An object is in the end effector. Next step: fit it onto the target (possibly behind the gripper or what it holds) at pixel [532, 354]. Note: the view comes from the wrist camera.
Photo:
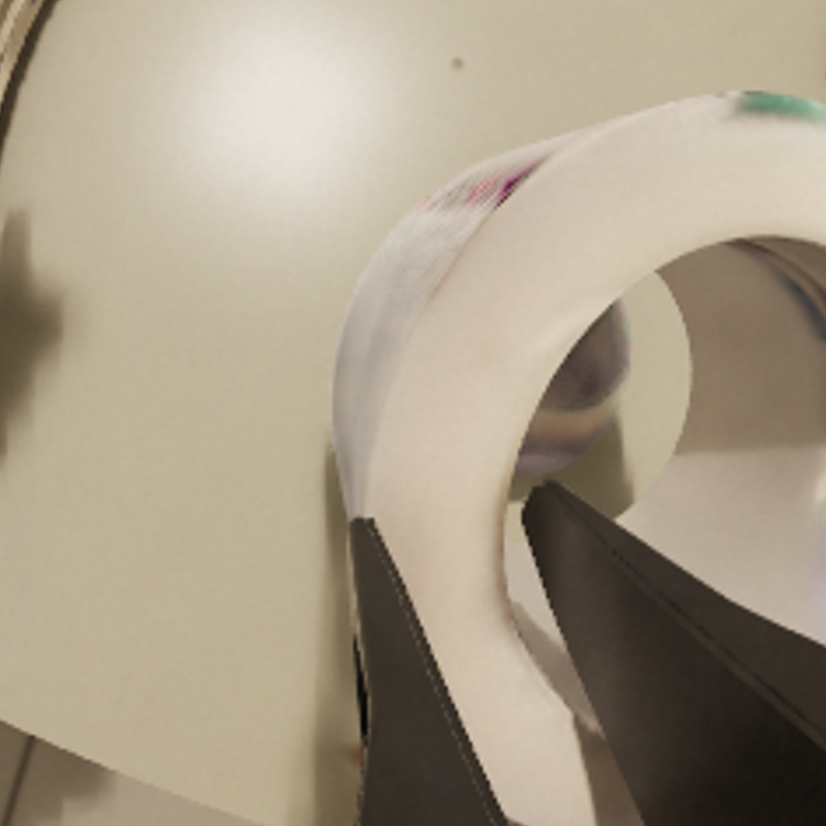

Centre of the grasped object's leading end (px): [556, 391]
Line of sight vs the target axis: 16°
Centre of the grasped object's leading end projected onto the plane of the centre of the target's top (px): [510, 381]

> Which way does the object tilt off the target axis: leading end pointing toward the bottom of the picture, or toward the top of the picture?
Up

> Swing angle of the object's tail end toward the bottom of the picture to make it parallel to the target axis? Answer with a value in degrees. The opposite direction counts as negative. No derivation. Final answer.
-7

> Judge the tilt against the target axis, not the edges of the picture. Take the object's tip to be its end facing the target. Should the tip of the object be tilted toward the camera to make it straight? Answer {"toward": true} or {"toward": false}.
{"toward": false}

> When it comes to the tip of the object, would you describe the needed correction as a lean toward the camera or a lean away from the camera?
Away

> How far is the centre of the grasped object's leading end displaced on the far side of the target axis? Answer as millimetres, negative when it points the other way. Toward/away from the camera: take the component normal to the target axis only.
-5.4

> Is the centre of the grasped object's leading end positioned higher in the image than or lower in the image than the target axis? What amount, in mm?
8.9 mm lower
